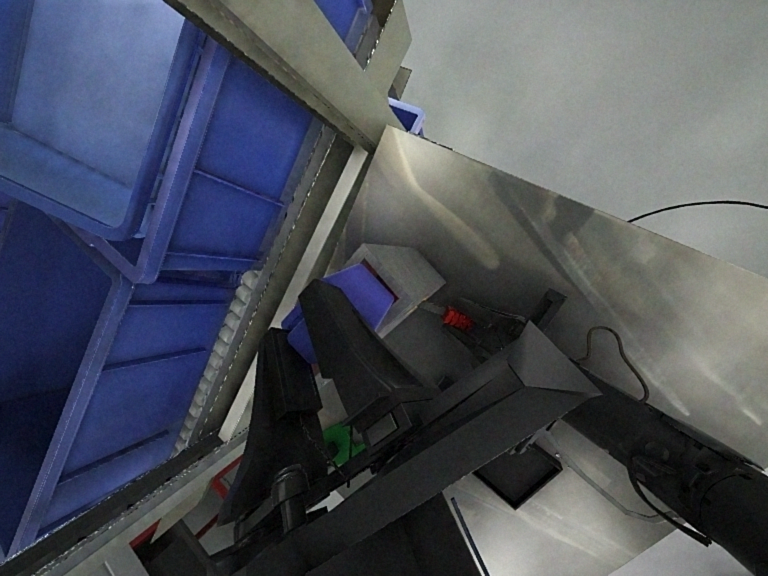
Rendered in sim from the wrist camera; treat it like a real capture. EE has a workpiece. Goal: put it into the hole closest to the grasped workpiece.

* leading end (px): (359, 298)
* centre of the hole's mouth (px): (363, 296)
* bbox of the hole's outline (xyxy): [331, 258, 399, 332]
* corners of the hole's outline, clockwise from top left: (364, 258), (399, 298), (362, 332), (331, 294)
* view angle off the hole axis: 29°
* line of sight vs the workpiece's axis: 23°
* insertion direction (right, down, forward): [0.39, -0.12, 0.91]
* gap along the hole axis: 6 mm
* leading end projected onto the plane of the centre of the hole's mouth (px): (363, 296)

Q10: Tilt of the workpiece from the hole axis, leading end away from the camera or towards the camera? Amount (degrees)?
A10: away, 9°

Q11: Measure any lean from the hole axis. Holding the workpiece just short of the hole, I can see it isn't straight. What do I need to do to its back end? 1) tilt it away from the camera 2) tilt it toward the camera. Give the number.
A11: 1

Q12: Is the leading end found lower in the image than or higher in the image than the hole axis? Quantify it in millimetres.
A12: 0 mm
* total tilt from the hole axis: 13°
